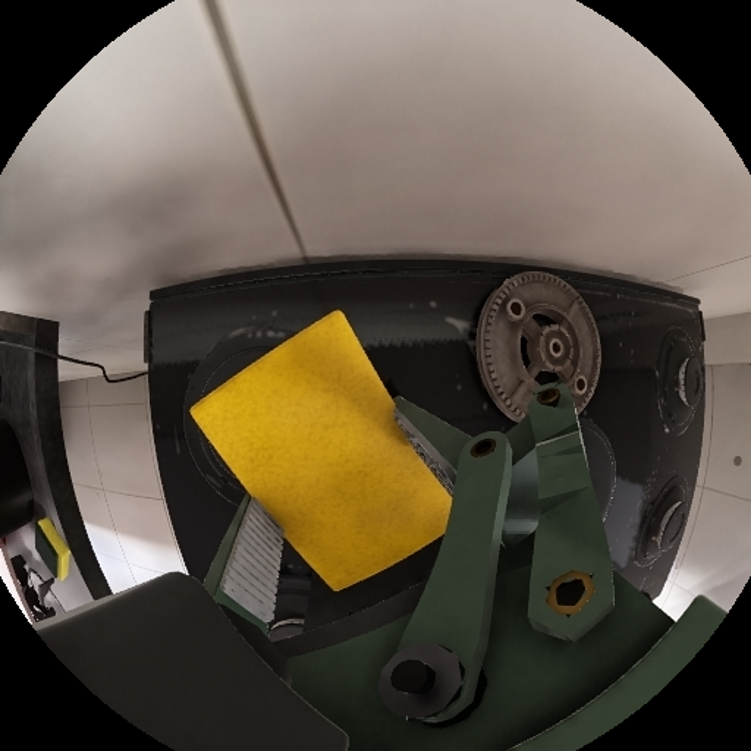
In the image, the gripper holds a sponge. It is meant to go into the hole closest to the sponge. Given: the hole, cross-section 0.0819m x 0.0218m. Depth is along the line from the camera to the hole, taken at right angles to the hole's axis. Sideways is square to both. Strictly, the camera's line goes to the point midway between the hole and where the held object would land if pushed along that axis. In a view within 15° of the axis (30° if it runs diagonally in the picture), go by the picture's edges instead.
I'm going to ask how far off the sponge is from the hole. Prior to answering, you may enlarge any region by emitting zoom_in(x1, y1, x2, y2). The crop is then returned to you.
zoom_in(220, 330, 610, 720)
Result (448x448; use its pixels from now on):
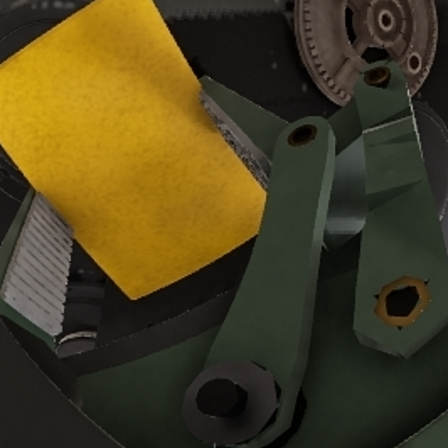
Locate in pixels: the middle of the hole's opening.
(219, 302)
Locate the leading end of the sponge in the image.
(203, 253)
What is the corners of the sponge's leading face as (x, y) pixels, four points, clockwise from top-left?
(131, 277), (268, 198), (285, 217), (132, 303)
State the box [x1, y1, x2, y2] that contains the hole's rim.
[148, 246, 302, 351]
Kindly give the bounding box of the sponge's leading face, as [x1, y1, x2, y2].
[131, 198, 285, 303]
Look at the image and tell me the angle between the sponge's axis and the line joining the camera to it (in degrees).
53°
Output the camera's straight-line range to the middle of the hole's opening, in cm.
17.5 cm
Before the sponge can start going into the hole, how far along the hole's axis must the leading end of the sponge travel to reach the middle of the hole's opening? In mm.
24.8 mm
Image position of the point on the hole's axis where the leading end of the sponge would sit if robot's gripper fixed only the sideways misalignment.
(191, 272)
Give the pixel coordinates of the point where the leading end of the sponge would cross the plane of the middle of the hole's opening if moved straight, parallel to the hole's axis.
(229, 283)
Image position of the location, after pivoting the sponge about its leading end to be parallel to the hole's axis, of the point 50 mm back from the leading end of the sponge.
(141, 173)
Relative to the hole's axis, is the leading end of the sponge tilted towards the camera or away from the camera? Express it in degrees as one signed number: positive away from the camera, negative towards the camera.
5
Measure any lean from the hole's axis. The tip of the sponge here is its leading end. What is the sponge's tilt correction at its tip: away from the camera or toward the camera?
The tip needs 5° toward the camera.
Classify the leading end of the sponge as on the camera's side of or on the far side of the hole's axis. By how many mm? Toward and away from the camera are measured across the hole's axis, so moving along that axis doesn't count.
far side, 6.7 mm
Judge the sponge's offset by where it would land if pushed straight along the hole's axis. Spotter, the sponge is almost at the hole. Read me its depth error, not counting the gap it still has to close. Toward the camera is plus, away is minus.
-6.7 mm
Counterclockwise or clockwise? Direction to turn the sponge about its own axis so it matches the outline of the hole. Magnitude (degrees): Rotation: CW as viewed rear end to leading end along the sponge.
0°
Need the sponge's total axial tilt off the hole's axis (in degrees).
5°
